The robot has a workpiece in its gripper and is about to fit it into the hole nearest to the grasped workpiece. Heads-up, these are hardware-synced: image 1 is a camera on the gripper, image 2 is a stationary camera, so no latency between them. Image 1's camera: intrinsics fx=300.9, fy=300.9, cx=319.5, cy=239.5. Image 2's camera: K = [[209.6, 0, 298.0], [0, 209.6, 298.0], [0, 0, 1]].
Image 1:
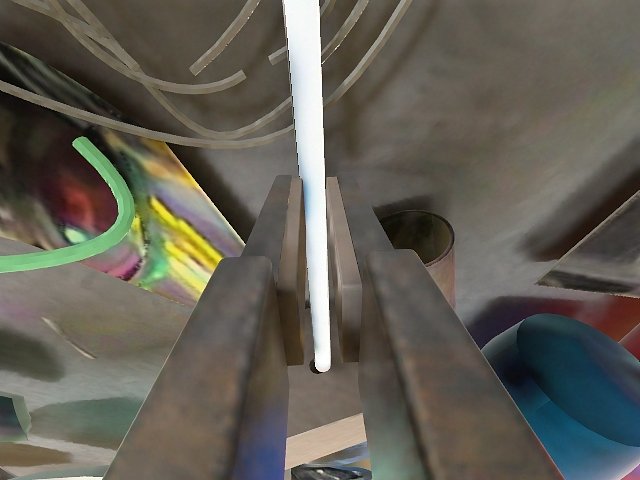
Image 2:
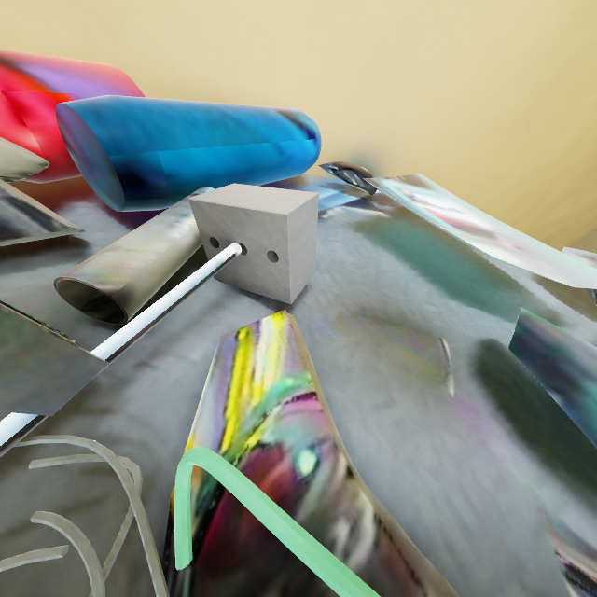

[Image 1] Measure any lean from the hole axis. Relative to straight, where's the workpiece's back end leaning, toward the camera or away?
It's leaning away from the camera.
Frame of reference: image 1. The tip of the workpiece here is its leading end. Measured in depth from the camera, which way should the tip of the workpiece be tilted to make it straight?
Away from the camera
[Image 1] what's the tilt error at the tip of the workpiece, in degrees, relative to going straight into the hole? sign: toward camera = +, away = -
+4°
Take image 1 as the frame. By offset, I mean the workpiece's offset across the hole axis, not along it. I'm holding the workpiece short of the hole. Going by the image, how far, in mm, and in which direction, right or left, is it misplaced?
2.7 mm, right
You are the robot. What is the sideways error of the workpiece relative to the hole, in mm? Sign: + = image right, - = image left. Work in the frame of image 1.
+2.7 mm
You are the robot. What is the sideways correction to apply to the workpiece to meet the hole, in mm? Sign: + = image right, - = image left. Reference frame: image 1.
-2.7 mm
